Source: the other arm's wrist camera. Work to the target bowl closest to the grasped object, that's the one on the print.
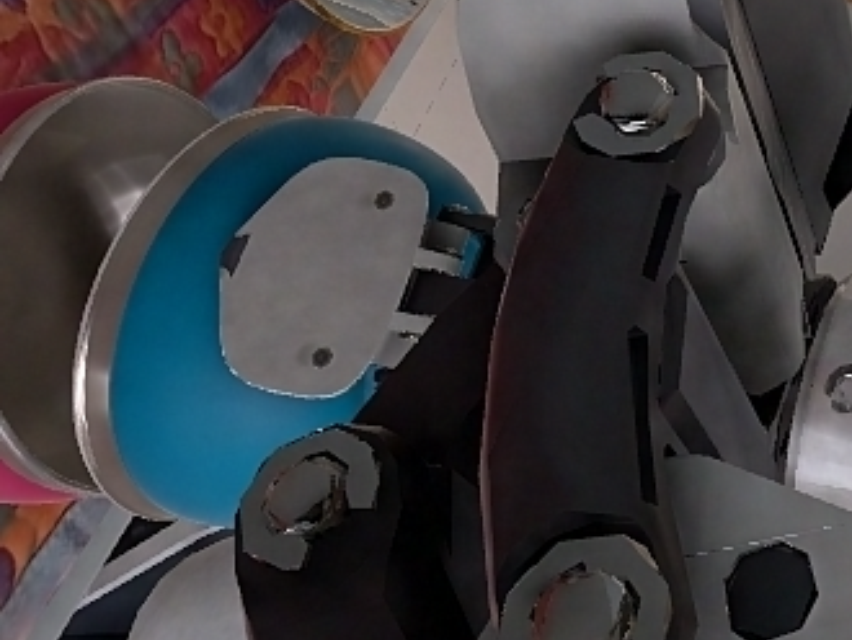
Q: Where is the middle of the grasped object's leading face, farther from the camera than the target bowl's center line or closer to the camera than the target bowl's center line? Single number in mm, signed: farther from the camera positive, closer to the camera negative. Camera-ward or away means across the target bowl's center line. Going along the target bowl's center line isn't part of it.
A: 6.2
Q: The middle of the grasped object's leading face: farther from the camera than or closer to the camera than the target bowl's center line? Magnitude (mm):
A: 6.2 mm farther
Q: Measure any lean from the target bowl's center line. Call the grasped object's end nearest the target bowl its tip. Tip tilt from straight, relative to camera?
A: 2° away from the camera.
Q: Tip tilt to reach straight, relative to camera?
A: 2° toward the camera.
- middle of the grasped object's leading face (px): [245, 304]
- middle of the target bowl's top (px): [147, 279]
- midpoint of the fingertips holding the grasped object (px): [313, 289]
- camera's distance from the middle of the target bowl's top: 42.7 cm
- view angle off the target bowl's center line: 55 deg
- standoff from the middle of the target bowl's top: 24.6 mm
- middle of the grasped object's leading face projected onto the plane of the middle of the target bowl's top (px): [162, 312]
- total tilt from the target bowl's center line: 14 deg
